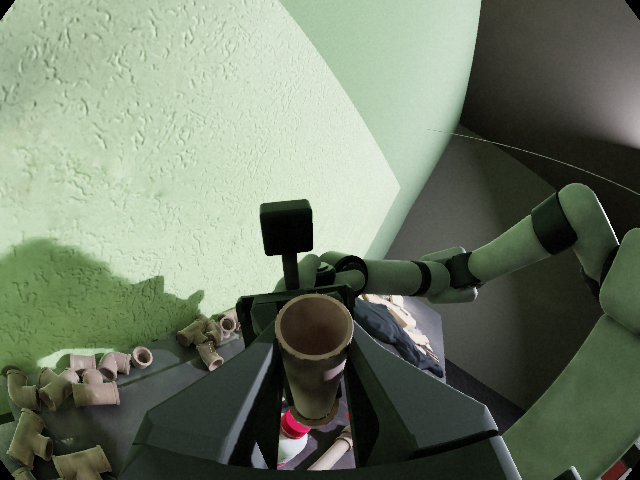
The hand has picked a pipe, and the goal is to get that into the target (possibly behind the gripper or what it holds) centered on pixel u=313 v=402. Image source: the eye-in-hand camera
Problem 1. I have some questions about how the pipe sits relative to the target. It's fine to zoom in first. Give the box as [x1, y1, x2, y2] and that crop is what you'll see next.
[230, 310, 390, 470]
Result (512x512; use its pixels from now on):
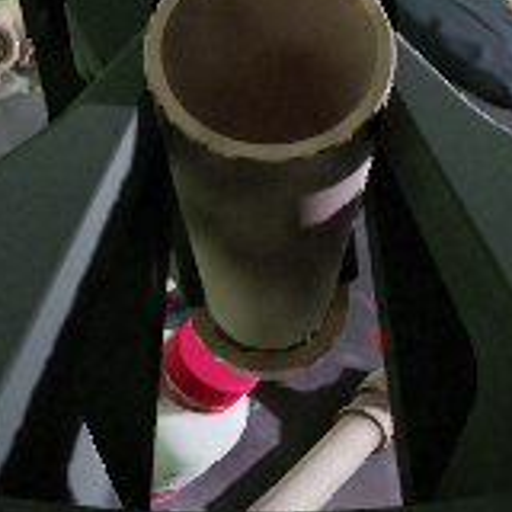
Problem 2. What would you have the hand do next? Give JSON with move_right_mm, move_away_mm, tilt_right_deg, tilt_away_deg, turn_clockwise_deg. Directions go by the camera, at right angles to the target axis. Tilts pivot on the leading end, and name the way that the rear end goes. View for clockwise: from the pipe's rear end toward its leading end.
{"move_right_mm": -0.5, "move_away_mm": 1.9, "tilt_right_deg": 0, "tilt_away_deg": 3, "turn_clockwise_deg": 0}
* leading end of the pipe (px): (269, 291)
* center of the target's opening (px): (267, 296)
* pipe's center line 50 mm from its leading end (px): (269, 222)
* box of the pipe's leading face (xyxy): [207, 236, 330, 349]
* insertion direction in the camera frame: [-0.01, 0.78, 0.62]
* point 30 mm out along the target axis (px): (265, 254)
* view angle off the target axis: 17°
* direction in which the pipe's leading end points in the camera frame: [-0.02, 0.74, 0.67]
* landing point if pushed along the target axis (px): (269, 304)
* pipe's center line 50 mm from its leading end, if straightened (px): (265, 206)
